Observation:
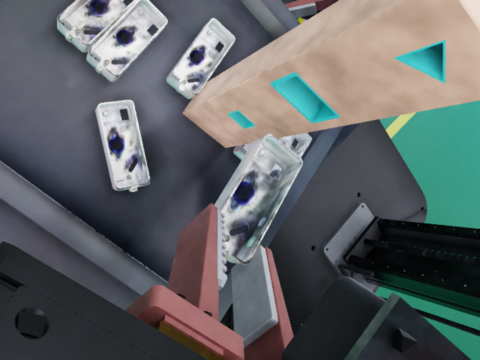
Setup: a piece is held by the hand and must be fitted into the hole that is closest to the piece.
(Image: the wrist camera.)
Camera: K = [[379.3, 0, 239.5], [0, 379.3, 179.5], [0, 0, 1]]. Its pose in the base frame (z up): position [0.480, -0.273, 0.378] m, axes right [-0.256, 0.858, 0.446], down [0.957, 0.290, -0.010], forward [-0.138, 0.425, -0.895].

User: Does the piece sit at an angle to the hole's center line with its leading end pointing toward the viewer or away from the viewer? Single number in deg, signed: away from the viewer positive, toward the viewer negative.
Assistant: +5
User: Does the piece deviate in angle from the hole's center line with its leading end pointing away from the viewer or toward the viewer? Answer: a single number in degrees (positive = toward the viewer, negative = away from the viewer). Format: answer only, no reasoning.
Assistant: -5
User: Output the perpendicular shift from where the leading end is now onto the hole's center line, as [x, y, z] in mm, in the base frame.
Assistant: [-2.3, -7.3, 12.0]
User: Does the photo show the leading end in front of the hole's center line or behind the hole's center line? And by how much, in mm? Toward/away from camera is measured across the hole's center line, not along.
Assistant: 14.1 mm behind
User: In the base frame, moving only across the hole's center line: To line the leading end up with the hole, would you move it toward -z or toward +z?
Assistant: +z
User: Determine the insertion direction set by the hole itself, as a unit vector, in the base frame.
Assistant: [-0.95, 0.30, 0.00]
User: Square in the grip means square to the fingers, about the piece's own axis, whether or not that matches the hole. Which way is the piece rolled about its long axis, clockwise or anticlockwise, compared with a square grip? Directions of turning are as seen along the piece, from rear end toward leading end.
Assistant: anticlockwise
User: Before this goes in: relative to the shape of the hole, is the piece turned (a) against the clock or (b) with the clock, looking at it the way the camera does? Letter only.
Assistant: a
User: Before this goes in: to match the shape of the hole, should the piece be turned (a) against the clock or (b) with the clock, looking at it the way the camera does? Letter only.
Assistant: b
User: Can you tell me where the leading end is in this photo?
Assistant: (280, 147)
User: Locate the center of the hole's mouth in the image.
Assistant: (304, 99)
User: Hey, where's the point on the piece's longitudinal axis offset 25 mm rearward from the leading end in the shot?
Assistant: (255, 190)
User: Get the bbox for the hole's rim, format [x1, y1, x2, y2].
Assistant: [273, 75, 336, 120]
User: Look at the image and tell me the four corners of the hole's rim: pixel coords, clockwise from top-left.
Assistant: (273, 85), (296, 75), (336, 115), (310, 120)
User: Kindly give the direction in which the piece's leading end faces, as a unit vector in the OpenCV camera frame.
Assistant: [0.49, -0.80, 0.34]
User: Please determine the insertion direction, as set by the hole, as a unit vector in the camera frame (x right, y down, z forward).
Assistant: [0.50, -0.82, 0.26]
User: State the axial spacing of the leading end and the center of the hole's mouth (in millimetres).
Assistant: 20.2
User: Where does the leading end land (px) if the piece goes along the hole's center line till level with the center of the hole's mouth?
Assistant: (300, 114)
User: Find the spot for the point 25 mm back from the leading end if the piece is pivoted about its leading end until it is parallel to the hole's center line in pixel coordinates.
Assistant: (254, 191)
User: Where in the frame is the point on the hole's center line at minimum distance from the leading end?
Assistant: (283, 135)
